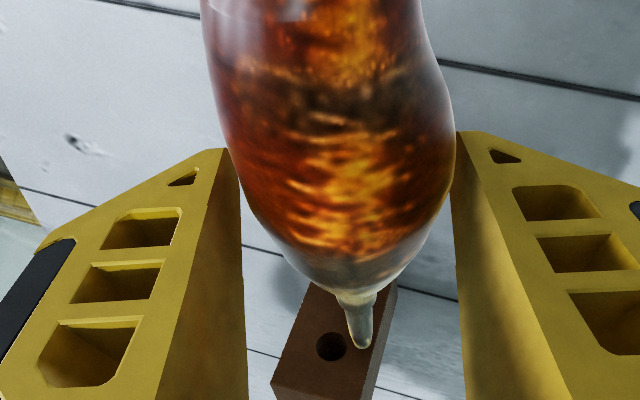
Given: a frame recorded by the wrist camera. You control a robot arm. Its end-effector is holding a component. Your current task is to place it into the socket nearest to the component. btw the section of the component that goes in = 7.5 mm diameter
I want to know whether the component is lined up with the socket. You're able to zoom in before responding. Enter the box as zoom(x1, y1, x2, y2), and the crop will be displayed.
zoom(250, 230, 420, 400)
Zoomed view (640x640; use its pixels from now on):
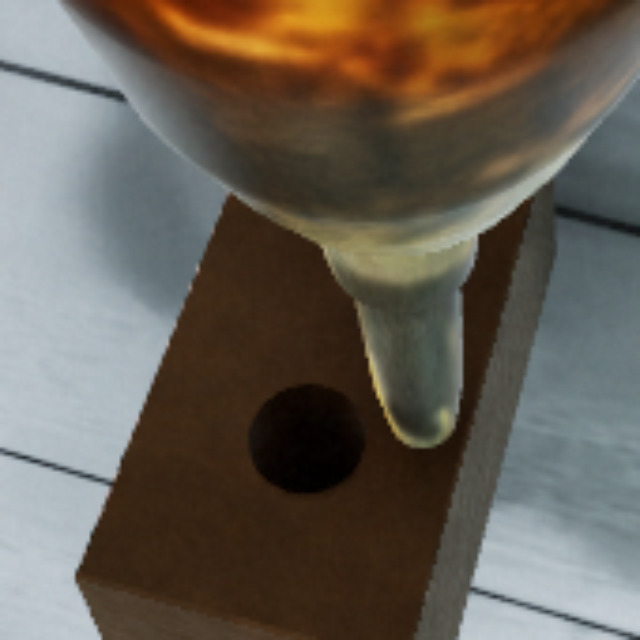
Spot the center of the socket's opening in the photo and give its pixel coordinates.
(306, 437)
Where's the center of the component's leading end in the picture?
(423, 419)
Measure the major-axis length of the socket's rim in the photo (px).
119
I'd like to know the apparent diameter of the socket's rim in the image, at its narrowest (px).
108
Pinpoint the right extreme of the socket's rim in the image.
(365, 427)
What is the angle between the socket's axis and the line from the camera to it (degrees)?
29
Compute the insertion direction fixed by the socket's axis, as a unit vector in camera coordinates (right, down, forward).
[0.13, 0.69, 0.71]
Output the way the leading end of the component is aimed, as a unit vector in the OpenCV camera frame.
[0.13, 0.64, 0.76]
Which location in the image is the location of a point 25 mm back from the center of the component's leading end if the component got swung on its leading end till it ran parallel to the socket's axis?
(401, 255)
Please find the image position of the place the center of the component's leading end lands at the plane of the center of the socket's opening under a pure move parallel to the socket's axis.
(424, 424)
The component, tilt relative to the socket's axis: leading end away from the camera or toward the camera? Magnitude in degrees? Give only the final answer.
4° away
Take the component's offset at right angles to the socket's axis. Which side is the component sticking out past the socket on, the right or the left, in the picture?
right
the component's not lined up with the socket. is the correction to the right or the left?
to the left
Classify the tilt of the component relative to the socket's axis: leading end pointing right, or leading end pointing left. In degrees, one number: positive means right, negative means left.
1
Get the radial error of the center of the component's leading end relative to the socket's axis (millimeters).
10.0
